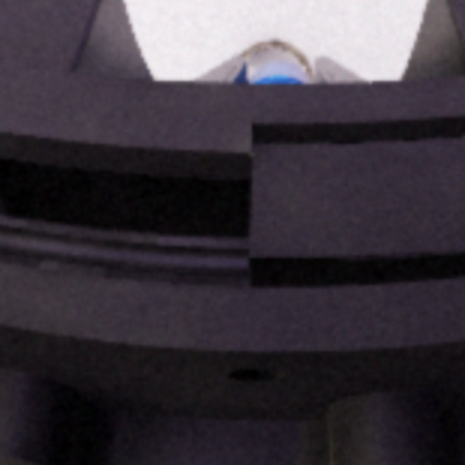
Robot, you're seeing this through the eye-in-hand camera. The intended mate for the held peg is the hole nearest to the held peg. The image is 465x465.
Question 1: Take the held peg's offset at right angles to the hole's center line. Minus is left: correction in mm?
-2.2 mm
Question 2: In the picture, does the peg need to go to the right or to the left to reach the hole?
It needs to go to the left.
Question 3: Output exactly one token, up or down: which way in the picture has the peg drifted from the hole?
down
